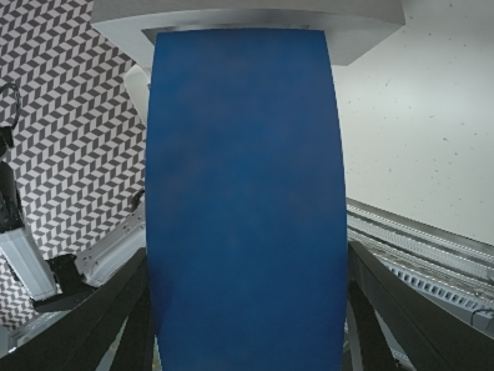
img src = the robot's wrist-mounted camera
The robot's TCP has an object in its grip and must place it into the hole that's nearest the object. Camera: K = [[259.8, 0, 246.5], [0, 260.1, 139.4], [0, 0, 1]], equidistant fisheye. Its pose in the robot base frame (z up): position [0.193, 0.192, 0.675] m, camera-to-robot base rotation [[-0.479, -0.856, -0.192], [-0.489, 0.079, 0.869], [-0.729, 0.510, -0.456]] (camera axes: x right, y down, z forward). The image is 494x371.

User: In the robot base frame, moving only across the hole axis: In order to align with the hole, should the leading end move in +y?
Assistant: yes
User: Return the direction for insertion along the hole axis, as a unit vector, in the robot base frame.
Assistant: [0.86, -0.06, -0.50]
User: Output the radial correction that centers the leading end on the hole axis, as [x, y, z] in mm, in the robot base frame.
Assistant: [3.3, 4.2, 5.1]
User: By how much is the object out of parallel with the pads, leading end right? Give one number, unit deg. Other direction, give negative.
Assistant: -1
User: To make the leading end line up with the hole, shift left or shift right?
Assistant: left
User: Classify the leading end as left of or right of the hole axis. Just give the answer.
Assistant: right
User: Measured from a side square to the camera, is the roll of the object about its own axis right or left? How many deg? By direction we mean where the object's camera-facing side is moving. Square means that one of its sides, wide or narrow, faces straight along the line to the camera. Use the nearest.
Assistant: right, 1 degree
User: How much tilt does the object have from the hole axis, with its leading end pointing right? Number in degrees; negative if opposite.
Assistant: 0
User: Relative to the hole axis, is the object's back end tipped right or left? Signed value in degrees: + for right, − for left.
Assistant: 0
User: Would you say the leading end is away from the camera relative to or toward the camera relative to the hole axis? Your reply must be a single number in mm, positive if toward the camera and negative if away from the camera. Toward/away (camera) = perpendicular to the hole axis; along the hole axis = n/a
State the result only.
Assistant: 1
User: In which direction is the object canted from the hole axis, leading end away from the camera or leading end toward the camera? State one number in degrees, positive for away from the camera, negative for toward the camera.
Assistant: 11
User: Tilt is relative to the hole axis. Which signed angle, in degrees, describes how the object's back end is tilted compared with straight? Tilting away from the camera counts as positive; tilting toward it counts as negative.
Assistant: -11°
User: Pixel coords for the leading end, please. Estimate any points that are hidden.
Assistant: (240, 54)
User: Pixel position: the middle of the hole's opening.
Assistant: (226, 43)
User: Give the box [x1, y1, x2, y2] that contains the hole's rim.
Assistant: [139, 25, 310, 61]
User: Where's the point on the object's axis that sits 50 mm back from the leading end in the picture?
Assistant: (243, 153)
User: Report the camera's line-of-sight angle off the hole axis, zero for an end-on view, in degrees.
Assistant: 68 degrees
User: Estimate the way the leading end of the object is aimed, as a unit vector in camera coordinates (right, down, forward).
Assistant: [-0.03, -0.98, 0.21]
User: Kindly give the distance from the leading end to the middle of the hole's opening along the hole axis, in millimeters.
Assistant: 7 mm
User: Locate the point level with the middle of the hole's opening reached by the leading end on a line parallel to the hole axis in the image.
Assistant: (240, 42)
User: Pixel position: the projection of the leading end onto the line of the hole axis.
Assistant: (226, 55)
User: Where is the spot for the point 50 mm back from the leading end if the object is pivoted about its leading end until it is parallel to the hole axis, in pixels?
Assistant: (242, 154)
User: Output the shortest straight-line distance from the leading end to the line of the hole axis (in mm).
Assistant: 7 mm
